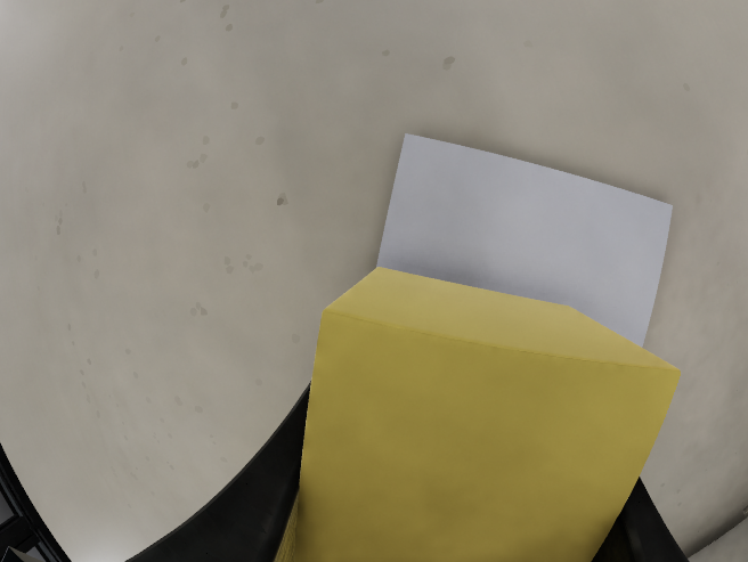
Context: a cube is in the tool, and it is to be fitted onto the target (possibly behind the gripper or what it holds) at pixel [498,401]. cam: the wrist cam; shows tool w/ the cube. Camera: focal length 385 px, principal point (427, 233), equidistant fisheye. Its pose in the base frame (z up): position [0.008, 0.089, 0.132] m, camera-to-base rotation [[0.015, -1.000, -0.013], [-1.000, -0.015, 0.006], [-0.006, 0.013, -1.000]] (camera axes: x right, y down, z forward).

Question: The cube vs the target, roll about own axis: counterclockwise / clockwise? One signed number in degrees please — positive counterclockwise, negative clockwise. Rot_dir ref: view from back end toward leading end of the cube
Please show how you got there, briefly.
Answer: Across its leading end, its midline runs from (358, 360) to (544, 393)
Matched to the target, that would run from (358, 360) to (544, 393)
So it's rolled about 0°
Answer: 0

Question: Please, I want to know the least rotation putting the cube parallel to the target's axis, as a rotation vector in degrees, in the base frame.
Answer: [0, 1, 0]

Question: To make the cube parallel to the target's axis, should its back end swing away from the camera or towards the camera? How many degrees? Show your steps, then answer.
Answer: If it were straight, the cube would be seen about 23° from end-on
It's seen about 24° from end-on
Its back end leans 24 - 23 = 1° away from the camera, so its leading end points towards the camera
Answer: towards, 1°

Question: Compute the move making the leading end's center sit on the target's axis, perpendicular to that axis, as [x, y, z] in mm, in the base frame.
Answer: [-16.8, -18.0, 0.0]

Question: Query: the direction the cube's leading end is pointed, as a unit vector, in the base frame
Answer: [0.01, 0.00, -1.00]

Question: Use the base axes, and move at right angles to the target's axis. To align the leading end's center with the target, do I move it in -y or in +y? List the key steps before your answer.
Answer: Move right ≈ 12.1 mm, along [0.30, -0.95, 0.00]
Move away from the camera ≈ 21.4 mm, along [-0.95, -0.30, 0.00]
y: 12.1 × -0.95 + 21.4 × -0.3 = -17.9 mm
Answer: -y

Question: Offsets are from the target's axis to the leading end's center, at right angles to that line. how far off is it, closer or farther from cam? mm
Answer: closer, 21.4 mm

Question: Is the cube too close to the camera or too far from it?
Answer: Too close

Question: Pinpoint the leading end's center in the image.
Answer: (454, 380)

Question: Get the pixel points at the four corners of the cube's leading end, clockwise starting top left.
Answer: (376, 265), (570, 305), (518, 468), (344, 439)

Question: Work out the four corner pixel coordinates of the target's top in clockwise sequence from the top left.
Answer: (404, 133), (673, 203), (551, 560), (328, 534)

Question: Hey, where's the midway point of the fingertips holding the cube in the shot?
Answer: (461, 416)

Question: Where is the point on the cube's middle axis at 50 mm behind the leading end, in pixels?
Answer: (470, 479)

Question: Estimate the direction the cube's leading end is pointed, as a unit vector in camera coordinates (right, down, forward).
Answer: [0.00, -0.02, 1.00]

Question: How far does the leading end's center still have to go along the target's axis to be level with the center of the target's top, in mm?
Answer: 19.0 mm

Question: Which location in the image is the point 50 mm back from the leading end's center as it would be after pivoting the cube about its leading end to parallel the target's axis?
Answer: (469, 477)

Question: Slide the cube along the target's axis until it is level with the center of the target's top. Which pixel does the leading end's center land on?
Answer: (451, 360)

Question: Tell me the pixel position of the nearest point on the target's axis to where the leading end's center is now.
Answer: (507, 425)
